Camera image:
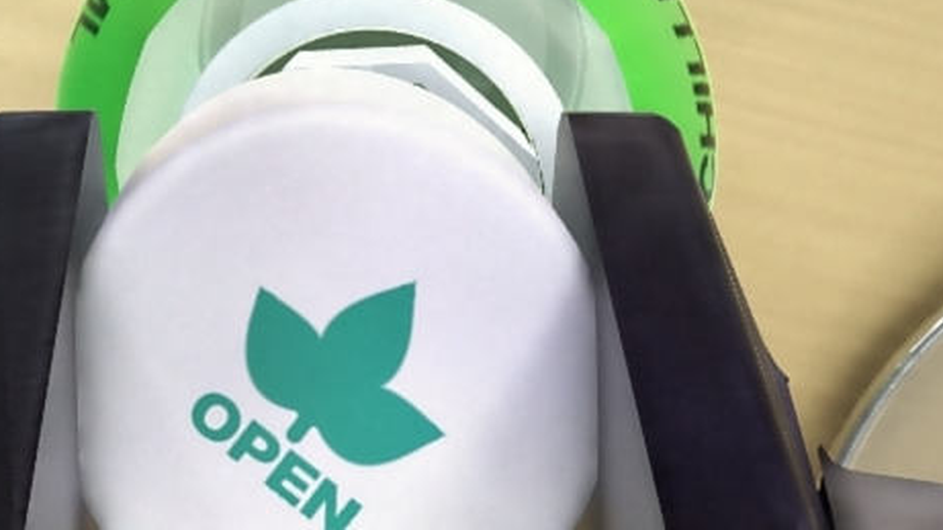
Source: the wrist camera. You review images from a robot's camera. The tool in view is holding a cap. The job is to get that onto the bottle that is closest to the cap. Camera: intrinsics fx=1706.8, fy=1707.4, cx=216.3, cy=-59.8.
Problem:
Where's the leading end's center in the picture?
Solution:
(327, 299)
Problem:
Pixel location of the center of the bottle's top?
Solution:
(366, 239)
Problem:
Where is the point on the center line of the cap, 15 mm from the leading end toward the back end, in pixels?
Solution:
(330, 355)
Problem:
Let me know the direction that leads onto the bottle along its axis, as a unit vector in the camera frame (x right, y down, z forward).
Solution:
[0.11, 0.00, 0.99]
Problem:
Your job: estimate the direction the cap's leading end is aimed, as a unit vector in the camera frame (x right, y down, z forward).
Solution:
[0.05, 0.00, 1.00]
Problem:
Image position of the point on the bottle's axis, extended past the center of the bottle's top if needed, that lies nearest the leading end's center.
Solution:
(365, 248)
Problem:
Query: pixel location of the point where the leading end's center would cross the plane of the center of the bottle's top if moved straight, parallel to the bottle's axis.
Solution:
(329, 288)
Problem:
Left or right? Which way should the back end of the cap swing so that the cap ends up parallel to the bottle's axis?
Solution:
Left
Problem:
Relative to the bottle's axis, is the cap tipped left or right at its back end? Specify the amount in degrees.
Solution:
3° right
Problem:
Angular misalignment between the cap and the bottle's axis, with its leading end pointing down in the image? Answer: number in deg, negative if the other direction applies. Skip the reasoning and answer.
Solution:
0
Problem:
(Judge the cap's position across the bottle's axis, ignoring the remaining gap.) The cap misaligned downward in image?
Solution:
Yes
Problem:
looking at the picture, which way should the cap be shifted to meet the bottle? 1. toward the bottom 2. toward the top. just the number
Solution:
2
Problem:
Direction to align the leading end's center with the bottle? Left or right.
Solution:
Right
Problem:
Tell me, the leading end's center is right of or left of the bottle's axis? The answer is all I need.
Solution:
Left
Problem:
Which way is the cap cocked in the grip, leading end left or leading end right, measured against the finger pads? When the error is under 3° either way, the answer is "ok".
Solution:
ok
